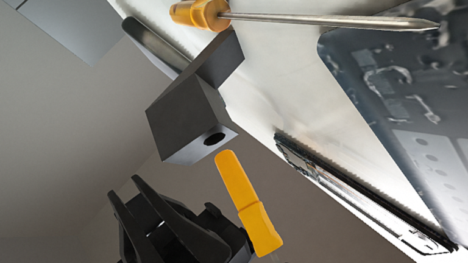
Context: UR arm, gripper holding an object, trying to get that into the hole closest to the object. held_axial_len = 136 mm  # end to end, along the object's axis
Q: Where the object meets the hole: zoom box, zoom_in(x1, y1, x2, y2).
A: zoom_in(180, 110, 290, 220)
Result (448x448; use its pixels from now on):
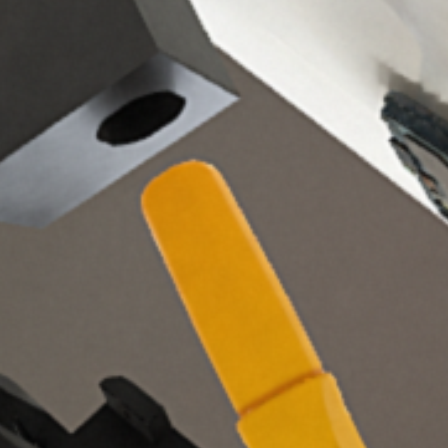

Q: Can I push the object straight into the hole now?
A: Not yet. Move the object 0.001 m left and 0.005 m closer to the camera. Then push it straight in.

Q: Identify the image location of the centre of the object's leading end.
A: (173, 176)

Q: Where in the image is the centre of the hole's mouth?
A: (141, 119)

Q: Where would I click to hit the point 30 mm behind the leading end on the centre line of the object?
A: (280, 390)

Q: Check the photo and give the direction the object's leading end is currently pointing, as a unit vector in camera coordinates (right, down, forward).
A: [-0.44, -0.80, 0.40]

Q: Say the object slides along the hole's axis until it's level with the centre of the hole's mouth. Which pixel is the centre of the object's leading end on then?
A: (152, 130)

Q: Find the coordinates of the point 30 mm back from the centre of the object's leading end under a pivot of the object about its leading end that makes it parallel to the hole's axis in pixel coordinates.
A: (274, 393)

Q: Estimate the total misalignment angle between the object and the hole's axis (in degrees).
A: 2 degrees
